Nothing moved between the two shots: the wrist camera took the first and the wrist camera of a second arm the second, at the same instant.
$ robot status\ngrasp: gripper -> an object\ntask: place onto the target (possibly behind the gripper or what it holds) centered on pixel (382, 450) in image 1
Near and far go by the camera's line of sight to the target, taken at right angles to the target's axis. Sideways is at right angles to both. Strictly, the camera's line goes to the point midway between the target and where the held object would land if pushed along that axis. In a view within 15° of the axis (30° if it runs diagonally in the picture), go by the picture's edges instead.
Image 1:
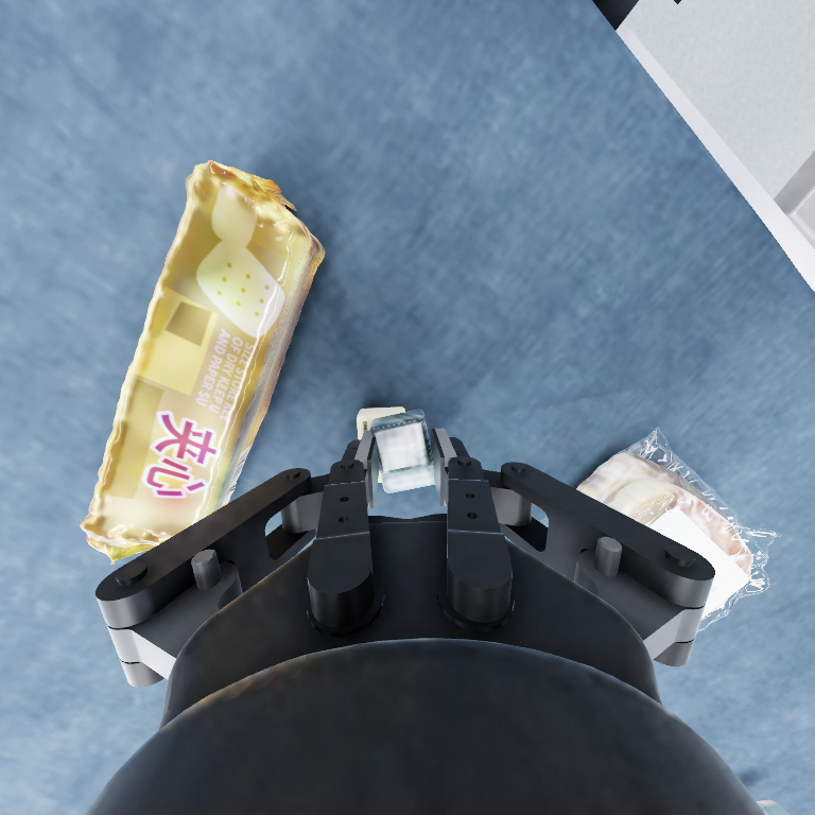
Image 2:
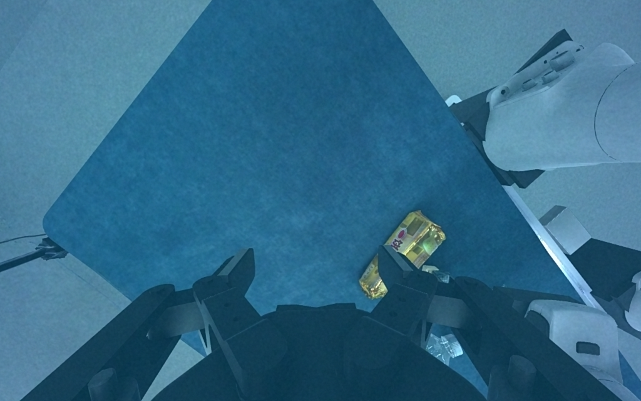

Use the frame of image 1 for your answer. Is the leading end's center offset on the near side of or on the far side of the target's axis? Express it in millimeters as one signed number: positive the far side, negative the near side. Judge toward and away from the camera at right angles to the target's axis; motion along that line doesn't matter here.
-5
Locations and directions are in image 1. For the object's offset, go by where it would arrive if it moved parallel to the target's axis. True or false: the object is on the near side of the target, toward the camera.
True
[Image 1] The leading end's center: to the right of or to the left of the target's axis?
Right
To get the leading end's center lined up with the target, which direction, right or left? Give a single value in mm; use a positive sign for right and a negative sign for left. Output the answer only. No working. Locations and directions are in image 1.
-11
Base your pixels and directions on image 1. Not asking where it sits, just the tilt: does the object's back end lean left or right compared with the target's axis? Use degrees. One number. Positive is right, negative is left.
-1
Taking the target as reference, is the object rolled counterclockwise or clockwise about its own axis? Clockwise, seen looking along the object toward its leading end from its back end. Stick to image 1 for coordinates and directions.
Counterclockwise
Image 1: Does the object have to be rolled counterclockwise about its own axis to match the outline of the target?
No
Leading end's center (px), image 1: (404, 444)
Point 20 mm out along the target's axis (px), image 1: (381, 467)
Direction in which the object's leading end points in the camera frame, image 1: [-0.02, -0.27, 0.96]
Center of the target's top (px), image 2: (431, 278)
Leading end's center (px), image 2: (438, 278)
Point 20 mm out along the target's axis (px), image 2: (437, 284)
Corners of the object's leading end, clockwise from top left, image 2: (431, 270), (445, 269), (444, 286), (430, 286)
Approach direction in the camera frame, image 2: [-0.02, -0.17, 0.98]
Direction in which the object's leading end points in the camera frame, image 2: [-0.01, -0.18, 0.98]
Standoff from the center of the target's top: 3 mm
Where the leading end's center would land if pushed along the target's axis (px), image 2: (437, 277)
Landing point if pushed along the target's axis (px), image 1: (404, 442)
